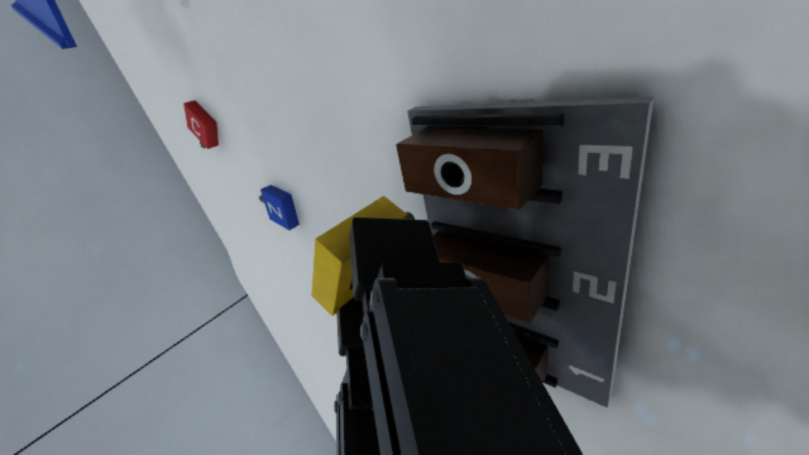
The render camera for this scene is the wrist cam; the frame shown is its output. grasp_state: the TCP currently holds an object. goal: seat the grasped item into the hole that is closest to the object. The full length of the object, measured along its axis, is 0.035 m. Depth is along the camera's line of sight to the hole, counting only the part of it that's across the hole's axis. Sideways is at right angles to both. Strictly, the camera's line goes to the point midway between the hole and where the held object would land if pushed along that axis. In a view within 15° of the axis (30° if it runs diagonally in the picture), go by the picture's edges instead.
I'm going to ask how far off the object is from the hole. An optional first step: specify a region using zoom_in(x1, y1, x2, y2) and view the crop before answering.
zoom_in(390, 130, 520, 260)
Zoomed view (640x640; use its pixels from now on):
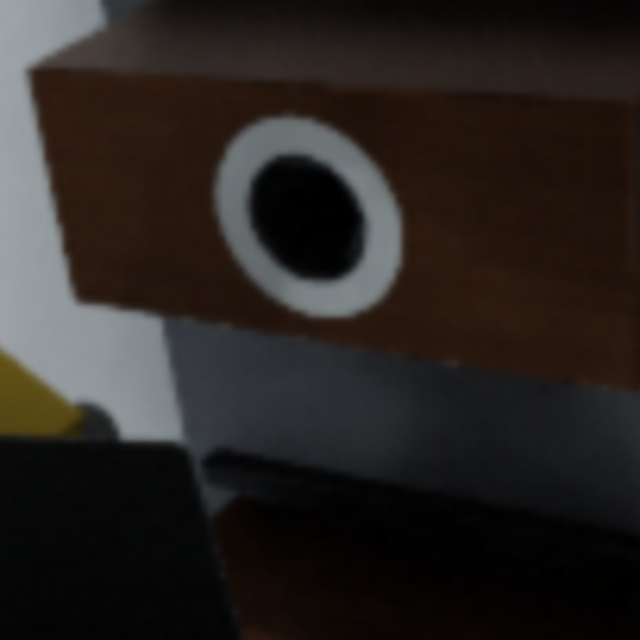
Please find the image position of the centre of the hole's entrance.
(306, 219)
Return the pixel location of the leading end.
(96, 430)
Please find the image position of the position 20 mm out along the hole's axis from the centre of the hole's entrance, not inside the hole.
(120, 356)
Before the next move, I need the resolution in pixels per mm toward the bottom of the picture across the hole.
15.4
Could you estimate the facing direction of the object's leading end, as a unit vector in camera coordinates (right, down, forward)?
[0.63, -0.47, 0.62]
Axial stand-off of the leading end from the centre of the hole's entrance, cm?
1.65 cm
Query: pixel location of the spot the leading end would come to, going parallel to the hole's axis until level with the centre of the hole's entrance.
(242, 318)
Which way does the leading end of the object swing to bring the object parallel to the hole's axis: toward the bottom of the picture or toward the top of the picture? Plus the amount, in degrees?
up, 1°
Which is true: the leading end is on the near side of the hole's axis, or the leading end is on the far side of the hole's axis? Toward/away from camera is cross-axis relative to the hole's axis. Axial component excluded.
far side
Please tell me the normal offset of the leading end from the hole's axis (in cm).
1.03 cm
